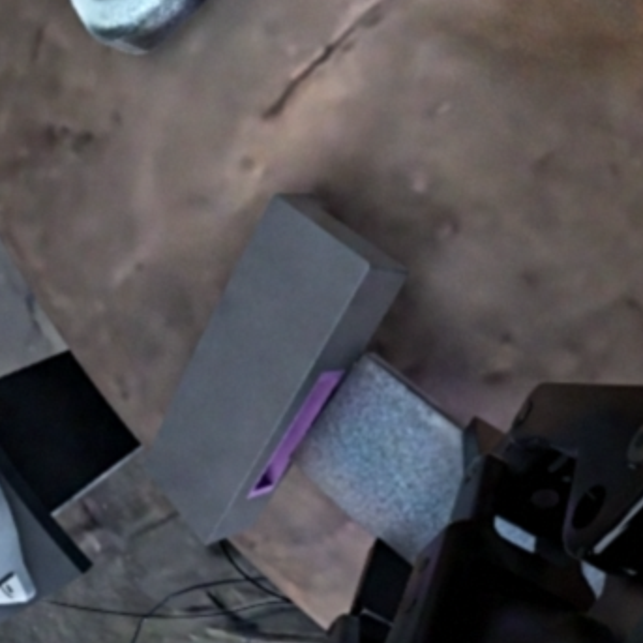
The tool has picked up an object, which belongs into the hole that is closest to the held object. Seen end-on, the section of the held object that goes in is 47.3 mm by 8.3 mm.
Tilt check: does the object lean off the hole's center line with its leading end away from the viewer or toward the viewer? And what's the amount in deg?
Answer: Toward, 1°
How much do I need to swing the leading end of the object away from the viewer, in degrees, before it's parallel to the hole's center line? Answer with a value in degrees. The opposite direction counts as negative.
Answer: 1
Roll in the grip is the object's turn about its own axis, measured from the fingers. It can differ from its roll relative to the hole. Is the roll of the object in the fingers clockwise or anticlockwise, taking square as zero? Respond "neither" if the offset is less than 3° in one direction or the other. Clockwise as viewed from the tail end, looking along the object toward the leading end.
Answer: neither
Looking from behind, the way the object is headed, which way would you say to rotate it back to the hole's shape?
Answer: Counterclockwise.
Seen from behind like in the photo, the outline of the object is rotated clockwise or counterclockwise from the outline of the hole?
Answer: clockwise
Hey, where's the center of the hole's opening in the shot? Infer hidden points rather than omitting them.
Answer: [293, 438]
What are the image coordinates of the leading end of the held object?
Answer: [328, 405]
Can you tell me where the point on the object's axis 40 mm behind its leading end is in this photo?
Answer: [418, 484]
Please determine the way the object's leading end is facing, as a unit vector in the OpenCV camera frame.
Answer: [-0.72, -0.49, 0.49]
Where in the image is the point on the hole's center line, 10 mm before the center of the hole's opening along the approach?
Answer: [314, 458]
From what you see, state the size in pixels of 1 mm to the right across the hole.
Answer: 3.0
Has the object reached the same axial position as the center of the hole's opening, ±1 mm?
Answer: Yes
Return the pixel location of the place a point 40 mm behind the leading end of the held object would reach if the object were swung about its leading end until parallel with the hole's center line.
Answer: [417, 484]
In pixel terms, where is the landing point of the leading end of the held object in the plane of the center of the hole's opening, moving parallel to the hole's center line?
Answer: [328, 405]
